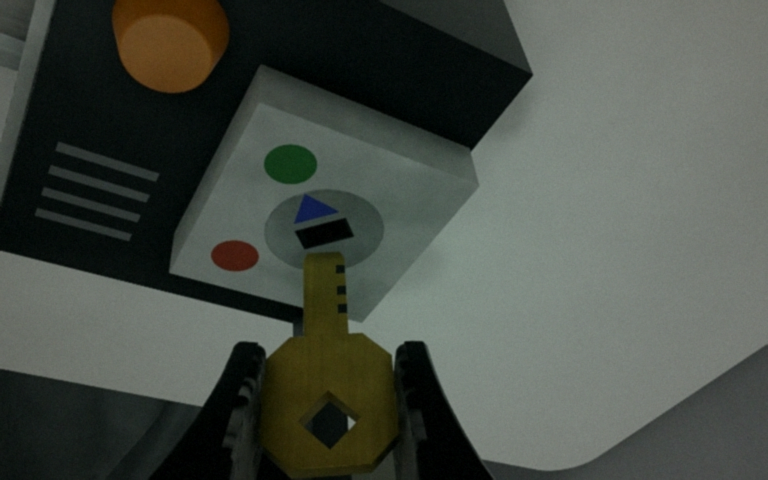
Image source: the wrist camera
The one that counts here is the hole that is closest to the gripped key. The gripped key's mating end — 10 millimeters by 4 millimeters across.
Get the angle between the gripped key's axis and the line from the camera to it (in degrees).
52.8°
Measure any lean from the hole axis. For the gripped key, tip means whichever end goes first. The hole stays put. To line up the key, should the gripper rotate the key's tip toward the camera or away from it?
Rotate the tip 4.6° away from the camera.
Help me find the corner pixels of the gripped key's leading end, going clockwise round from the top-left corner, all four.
x=304, y=251, x=342, y=249, x=342, y=256, x=305, y=258
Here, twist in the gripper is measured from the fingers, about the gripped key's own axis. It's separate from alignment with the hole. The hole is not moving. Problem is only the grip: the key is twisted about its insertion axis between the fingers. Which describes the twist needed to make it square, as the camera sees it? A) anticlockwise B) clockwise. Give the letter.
B
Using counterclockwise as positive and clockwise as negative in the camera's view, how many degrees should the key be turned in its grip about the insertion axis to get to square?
-3.3°
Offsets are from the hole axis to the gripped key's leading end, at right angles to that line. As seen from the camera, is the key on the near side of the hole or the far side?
near
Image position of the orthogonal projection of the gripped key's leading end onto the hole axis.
x=325, y=255
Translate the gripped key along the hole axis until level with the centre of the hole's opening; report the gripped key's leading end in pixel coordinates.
x=322, y=232
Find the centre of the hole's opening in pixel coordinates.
x=324, y=233
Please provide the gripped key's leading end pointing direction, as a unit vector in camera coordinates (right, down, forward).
[-0.08, -0.78, 0.62]
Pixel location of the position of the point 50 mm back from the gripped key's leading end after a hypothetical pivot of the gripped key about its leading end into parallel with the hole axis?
x=333, y=443
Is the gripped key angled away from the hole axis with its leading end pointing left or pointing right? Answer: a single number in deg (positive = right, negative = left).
+0.8
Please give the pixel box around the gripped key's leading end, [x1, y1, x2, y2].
[304, 249, 342, 258]
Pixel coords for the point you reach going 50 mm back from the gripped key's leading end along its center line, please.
x=330, y=452
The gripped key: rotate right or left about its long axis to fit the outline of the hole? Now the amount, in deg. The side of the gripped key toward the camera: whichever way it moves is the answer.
Left, 15.4°
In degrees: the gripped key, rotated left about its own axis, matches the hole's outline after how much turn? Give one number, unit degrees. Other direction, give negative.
+15.4
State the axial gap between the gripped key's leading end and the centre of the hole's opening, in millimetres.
7.4 mm
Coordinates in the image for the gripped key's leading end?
x=323, y=254
